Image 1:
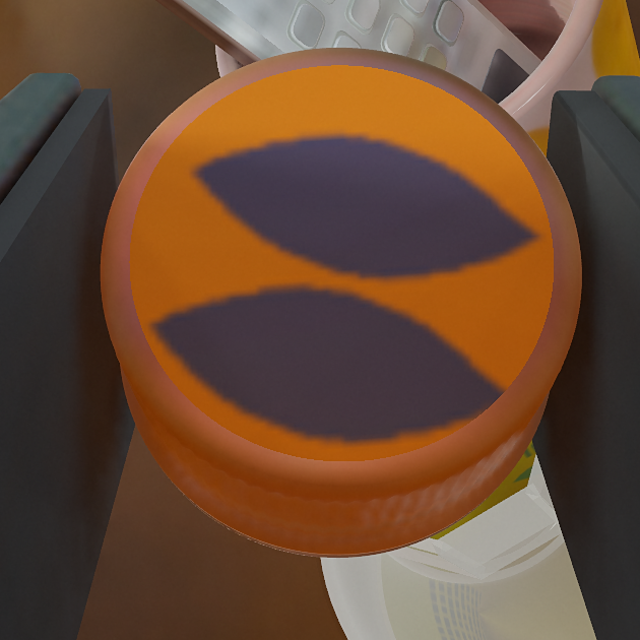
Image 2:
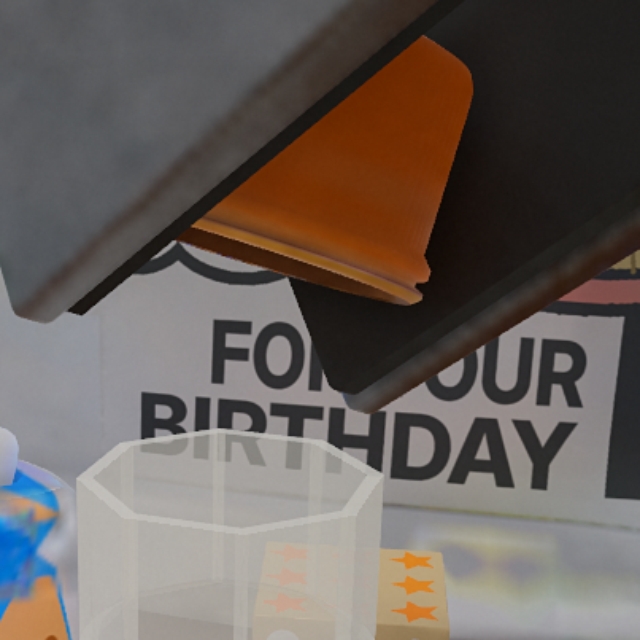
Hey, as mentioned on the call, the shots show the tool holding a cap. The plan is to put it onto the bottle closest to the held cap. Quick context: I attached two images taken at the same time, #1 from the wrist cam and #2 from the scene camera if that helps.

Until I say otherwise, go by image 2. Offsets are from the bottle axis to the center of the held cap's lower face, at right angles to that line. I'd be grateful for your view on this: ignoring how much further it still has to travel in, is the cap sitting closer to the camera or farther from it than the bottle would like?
closer

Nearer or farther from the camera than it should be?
nearer

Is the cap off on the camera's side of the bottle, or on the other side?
the camera's side

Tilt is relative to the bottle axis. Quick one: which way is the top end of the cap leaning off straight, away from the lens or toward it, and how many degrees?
Away from the lens, 15°

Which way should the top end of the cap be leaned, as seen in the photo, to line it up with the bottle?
Left

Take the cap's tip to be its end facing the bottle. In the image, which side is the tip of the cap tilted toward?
Left
